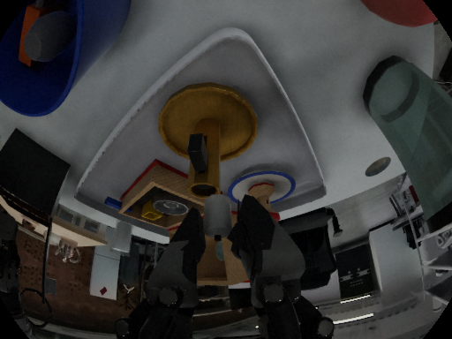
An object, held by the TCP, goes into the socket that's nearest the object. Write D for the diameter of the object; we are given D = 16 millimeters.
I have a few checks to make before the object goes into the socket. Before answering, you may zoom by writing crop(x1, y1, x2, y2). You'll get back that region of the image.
crop(170, 130, 310, 270)
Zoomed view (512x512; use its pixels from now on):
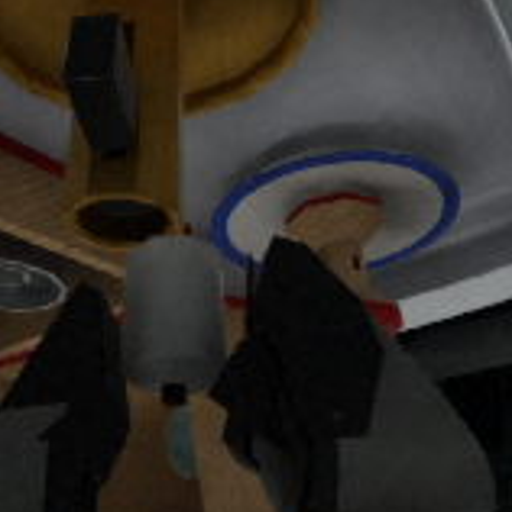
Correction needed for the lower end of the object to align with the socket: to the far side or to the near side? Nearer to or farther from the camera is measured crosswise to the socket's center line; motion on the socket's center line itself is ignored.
far side
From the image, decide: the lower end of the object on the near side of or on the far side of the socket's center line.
near side
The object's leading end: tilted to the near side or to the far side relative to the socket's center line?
far side
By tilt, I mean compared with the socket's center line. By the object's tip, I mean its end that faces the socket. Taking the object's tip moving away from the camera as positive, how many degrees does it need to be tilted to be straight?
-5°
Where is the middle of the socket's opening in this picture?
(123, 225)
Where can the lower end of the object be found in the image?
(175, 256)
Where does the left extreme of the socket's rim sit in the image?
(74, 223)
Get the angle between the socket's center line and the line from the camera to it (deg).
61 degrees
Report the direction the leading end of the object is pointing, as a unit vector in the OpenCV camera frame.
[-0.02, -0.76, 0.65]
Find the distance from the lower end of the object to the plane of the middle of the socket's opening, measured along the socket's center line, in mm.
12 mm
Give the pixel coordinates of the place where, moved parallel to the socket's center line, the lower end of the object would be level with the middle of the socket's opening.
(175, 197)
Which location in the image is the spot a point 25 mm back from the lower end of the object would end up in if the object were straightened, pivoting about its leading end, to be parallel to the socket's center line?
(175, 396)
